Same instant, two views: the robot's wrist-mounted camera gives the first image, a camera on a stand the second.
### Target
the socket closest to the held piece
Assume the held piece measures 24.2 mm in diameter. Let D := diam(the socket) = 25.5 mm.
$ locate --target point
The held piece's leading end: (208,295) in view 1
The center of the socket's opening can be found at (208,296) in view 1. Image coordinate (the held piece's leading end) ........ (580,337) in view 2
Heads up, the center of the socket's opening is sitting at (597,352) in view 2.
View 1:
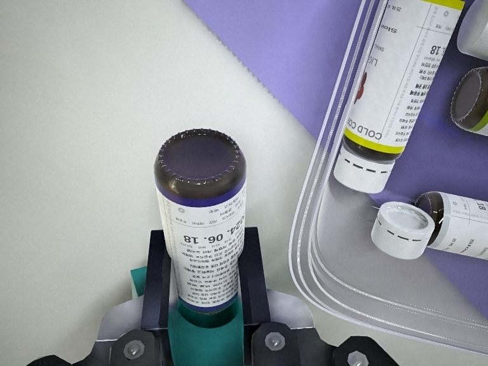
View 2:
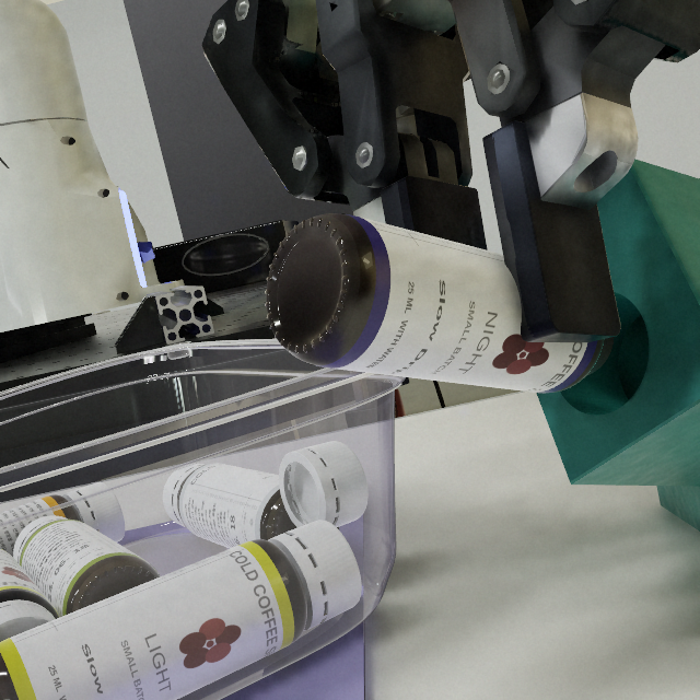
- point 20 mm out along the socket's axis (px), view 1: (213,267)
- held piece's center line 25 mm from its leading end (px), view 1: (206,256)
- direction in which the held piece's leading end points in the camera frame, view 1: [-0.02, 0.69, 0.72]
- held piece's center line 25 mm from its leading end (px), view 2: (498,321)
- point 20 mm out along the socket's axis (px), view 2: (526,343)
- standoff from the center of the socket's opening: 5.3 mm
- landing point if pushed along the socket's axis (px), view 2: (597,339)
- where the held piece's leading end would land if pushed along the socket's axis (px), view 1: (207,302)

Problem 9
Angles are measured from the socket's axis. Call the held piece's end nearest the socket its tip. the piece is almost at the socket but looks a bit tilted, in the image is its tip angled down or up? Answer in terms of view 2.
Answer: its tip is angled down.

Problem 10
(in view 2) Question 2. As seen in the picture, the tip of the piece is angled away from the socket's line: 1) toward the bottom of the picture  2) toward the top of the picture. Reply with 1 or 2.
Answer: 1

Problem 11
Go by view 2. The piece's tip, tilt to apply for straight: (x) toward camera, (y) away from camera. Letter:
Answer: x

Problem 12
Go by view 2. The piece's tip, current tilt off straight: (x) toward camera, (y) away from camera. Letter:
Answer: y

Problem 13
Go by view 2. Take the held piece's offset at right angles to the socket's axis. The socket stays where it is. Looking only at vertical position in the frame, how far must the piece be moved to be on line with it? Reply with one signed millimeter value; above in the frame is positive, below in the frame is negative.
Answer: -2.6 mm
